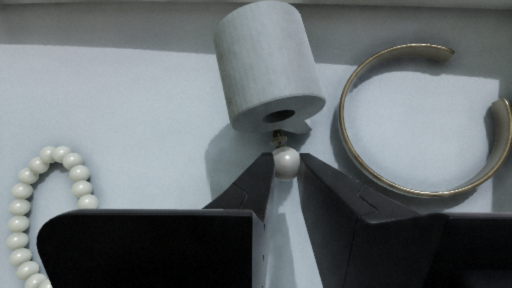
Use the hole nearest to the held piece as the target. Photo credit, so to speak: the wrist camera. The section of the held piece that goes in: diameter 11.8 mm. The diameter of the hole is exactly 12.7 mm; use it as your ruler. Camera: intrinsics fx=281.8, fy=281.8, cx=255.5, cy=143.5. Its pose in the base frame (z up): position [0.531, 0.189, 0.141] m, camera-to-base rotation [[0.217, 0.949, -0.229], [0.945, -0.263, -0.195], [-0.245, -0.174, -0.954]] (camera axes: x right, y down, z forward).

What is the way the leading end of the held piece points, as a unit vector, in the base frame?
[-1.00, -0.03, -0.07]
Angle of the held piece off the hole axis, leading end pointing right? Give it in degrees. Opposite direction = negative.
-1
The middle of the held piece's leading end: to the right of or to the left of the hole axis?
Left
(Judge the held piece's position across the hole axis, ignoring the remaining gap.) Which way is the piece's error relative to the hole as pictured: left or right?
Left
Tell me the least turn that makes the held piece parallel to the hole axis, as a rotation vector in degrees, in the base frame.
[0, 4, -2]
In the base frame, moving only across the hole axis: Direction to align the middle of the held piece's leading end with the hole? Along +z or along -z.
+z
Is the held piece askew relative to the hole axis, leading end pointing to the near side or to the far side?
Far side
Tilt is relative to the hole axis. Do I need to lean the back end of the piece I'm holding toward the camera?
No.
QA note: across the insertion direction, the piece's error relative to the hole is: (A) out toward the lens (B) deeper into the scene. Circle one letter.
B
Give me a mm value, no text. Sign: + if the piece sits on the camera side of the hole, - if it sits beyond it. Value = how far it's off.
-9.4
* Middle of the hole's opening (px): (278, 116)
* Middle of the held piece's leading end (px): (276, 130)
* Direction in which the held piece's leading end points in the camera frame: [-0.23, -0.93, 0.30]
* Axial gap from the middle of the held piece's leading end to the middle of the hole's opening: 2.3 mm
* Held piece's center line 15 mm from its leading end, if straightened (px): (285, 166)
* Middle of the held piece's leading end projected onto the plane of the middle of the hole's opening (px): (274, 124)
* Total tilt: 4°
